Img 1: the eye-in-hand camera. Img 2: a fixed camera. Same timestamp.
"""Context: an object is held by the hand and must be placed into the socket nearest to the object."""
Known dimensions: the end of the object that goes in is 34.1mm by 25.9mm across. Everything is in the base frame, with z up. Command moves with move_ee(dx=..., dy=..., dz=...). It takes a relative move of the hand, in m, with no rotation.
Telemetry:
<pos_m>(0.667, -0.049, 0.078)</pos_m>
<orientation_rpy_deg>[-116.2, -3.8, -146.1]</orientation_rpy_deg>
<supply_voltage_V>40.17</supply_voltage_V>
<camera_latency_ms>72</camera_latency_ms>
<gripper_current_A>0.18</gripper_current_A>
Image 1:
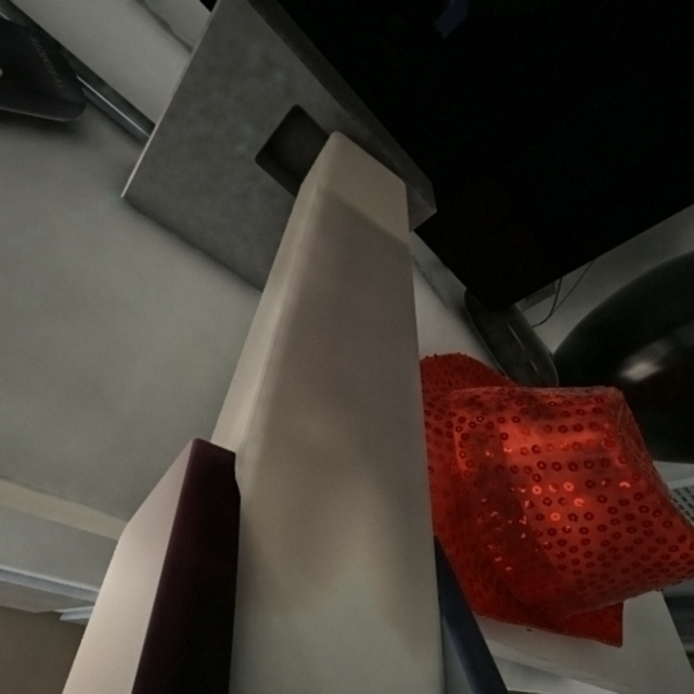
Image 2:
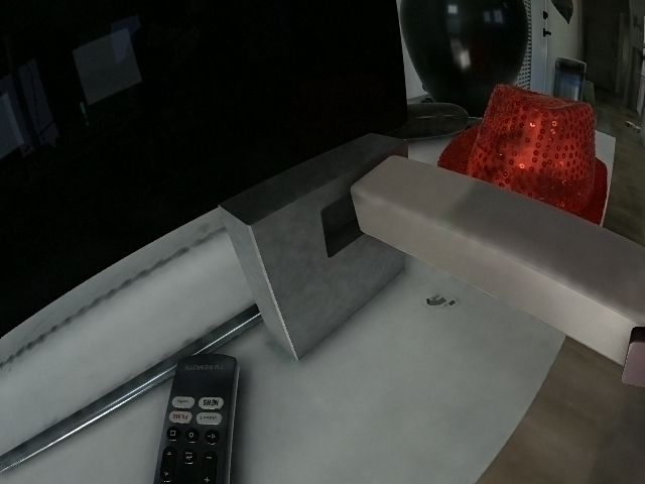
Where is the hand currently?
(0.667, -0.049, 0.078)
